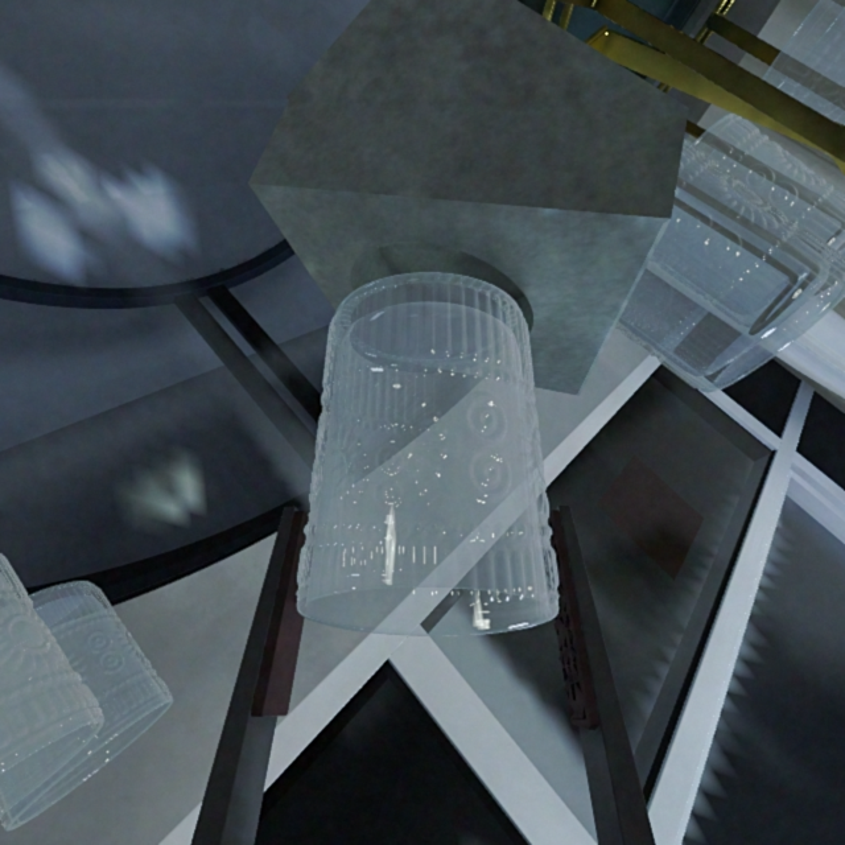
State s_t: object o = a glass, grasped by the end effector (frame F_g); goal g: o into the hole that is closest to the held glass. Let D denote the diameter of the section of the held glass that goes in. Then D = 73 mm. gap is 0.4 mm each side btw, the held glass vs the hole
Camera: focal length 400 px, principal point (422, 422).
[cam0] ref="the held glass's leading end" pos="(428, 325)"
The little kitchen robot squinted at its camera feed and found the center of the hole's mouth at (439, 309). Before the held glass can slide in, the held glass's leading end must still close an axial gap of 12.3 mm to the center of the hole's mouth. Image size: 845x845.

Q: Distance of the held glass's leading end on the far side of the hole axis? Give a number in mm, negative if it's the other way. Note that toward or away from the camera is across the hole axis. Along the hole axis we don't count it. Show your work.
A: Leading end at (428, 325), hole at (439, 309)
Gap along the axis ≈ 12.3 mm
Pushed straight in, it lands at (437, 297)
Its miss has a component of 9.9 px towards the camera
Scale that way ≈ 1.36 px/mm
Offset = 9.9 / 1.36 = 7.3 mm
Answer: -7.3

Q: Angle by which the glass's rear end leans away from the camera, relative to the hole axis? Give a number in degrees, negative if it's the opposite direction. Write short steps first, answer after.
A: If it were straight, the glass would be seen about 63° from end-on
It's seen about 61° from end-on
Its rear end leans 63 - 61 = 2° towards the camera, so its leading end points away from the camera
Answer: -2

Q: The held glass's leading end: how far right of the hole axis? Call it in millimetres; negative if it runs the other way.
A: -2.2

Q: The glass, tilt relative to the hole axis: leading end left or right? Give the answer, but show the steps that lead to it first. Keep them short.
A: Leading end at (428, 325)
50 mm back along its center line: (427, 458)
If it were straight, that would be at (387, 452)
The difference has a component of 39.4 px right
At about 2.92 px/mm, that's 39.4 / 2.92 = 13.5 mm
Its rear end leans asin(13.5 / 50) = 16° that way, so its leading end points left
Answer: left

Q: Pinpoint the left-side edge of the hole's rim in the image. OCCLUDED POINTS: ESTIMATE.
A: (350, 279)

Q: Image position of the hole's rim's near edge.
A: (458, 250)

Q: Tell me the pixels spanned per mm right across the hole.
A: 2.5
